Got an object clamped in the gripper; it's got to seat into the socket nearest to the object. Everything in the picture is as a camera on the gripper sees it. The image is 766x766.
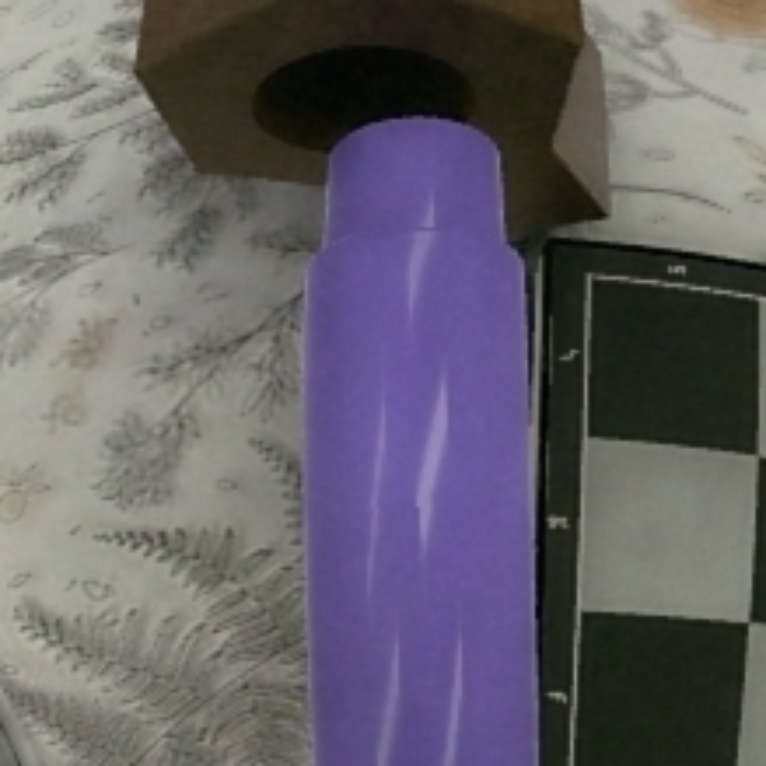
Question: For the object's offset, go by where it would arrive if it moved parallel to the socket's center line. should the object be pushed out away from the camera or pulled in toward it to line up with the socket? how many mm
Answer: pushed out away from the camera, 6.8 mm

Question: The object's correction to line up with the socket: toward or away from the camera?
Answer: Away

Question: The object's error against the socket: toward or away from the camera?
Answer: Toward

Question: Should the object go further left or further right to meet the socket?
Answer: left

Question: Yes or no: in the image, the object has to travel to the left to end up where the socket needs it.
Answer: Yes

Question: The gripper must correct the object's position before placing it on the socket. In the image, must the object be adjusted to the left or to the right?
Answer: To the left
